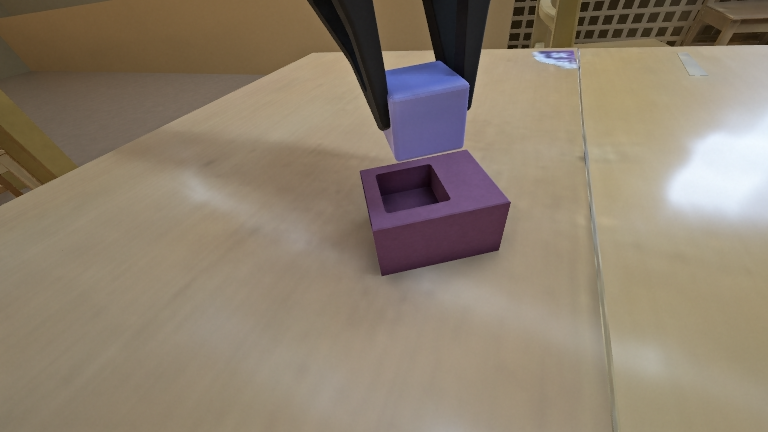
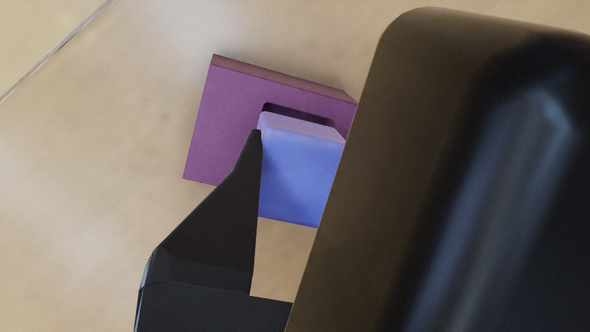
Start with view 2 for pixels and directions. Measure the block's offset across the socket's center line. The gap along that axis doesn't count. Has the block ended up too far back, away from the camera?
No

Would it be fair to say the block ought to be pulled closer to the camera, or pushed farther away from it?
pushed

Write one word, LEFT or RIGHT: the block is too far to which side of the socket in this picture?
LEFT

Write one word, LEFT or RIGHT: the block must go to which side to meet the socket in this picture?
RIGHT
